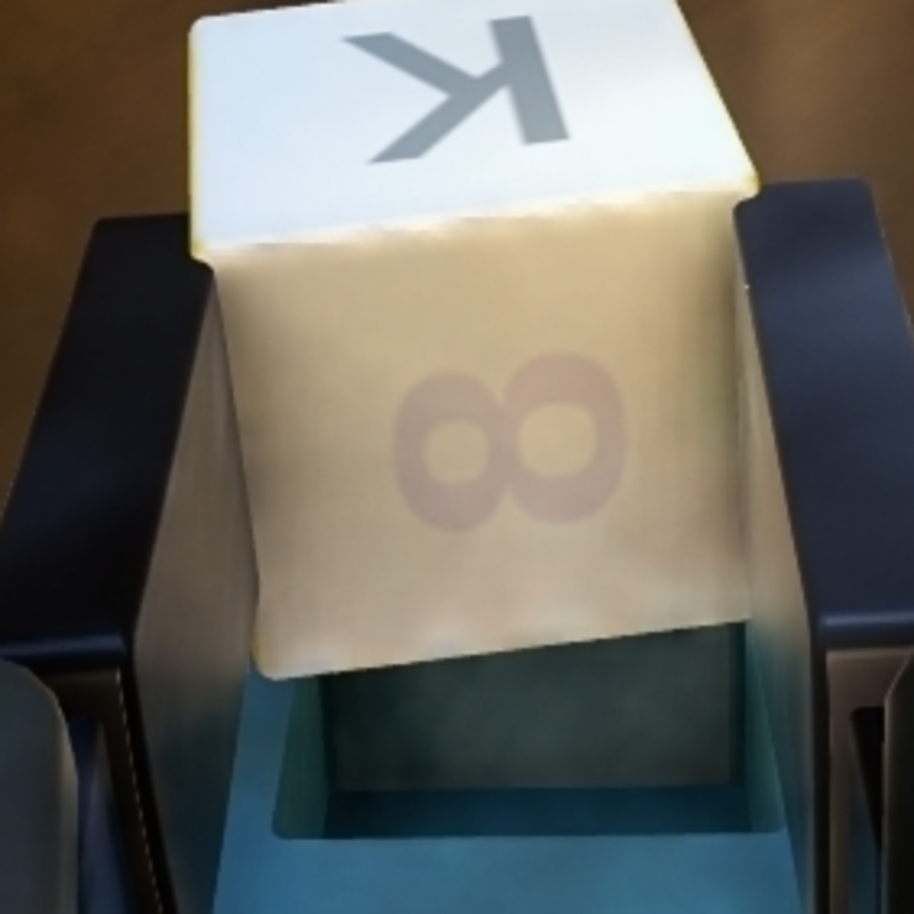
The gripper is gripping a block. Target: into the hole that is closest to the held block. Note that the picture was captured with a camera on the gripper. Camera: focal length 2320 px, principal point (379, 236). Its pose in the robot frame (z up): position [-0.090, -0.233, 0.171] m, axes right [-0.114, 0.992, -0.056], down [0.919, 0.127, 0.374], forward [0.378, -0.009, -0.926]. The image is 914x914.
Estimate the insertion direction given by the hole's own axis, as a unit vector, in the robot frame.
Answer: [0.99, 0.17, 0.00]

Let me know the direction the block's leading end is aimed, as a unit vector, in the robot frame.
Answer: [0.97, 0.20, -0.14]

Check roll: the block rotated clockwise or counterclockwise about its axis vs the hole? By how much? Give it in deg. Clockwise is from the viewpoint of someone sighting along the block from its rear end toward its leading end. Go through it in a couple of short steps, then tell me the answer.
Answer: Across its leading end, its midline runs from (250, 538) to (720, 479)
Matched to the hole, that would run from (251, 520) to (724, 497)
So it's rolled about 7° counterclockwise
Answer: counterclockwise, 7°

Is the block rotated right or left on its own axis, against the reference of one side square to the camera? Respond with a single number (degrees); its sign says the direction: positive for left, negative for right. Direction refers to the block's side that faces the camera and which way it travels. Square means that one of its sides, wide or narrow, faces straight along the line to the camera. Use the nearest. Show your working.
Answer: Across its leading end, its midline runs from (250, 538) to (720, 479)
Square to the camera, that would run from (250, 529) to (723, 488)
So it's rolled about 4° right
Answer: -4

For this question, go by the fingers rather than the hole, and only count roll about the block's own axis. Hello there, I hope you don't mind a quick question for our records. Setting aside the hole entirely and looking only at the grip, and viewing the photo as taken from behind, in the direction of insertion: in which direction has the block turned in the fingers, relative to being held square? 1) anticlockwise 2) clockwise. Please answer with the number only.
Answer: 1

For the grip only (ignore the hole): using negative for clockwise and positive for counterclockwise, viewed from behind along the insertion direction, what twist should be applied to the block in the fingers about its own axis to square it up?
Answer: -7°

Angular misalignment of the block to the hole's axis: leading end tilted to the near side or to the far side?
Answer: far side

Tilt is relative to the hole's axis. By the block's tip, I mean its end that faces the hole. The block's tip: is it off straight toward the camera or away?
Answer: Away, by 8°.

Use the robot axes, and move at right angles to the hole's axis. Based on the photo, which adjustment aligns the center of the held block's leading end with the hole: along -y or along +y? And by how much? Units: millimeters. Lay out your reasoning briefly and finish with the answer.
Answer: Move right ≈ 2.1 mm, along [-0.17, 0.98, -0.03]
Move to the far side ≈ 0.1 mm, along [0.00, -0.03, -1.00]
y: 2.1 × 0.98 + 0.1 × -0.03 = 2.1 mm
Answer: +y, 2.1 mm

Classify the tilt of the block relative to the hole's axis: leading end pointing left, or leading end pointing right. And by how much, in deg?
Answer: right, 2°

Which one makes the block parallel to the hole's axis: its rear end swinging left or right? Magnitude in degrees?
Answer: right, 2°

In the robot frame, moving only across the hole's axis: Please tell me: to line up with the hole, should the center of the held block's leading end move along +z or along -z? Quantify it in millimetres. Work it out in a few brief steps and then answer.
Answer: Move right ≈ 2.1 mm, along [-0.17, 0.98, -0.03]
Move to the far side ≈ 0.1 mm, along [0.00, -0.03, -1.00]
z: 2.1 × -0.03 + 0.1 × -1.0 = -0.2 mm
Answer: -z, 0.2 mm

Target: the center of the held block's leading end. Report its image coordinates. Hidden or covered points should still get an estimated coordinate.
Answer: (486, 509)

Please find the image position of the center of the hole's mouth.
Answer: (527, 695)

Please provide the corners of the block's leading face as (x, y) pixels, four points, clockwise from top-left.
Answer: (244, 410), (676, 356), (772, 625), (258, 690)

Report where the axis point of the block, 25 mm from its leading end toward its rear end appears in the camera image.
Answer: (454, 154)

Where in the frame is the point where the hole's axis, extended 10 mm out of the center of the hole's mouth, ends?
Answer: (521, 559)

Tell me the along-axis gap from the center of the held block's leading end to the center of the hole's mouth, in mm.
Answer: 13.7 mm

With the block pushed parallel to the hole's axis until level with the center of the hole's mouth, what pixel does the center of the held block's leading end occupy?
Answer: (494, 696)

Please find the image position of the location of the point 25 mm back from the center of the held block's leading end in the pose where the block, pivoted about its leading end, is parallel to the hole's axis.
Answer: (468, 129)

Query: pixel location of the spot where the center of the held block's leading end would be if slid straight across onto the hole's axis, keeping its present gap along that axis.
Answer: (519, 507)
